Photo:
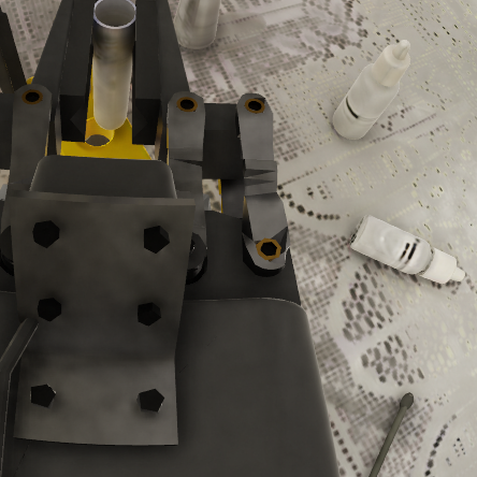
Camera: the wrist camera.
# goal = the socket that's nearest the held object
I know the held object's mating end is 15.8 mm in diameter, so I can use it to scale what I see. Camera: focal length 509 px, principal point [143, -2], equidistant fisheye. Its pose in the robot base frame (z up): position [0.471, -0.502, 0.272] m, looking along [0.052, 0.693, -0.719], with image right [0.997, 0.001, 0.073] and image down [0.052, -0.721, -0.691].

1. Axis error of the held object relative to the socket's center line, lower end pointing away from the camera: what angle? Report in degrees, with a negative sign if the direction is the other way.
-1
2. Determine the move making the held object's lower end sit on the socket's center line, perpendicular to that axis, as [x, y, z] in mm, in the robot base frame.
[-6.1, -3.3, 0.0]
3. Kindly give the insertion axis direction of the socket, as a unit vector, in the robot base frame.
[0.00, 0.00, -1.00]
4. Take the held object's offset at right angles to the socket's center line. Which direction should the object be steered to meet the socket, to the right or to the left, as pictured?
It should be steered to the left.
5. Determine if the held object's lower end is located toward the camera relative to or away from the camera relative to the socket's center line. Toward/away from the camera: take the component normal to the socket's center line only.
away
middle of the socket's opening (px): [97, 131]
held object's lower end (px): [110, 120]
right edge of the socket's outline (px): [113, 131]
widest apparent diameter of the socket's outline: 32 px
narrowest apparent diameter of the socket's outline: 28 px
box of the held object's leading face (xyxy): [96, 108, 123, 131]
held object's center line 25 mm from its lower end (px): [111, 90]
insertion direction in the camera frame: [-0.07, 0.69, 0.72]
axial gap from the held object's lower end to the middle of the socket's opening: 6.3 mm
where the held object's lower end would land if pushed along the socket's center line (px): [109, 126]
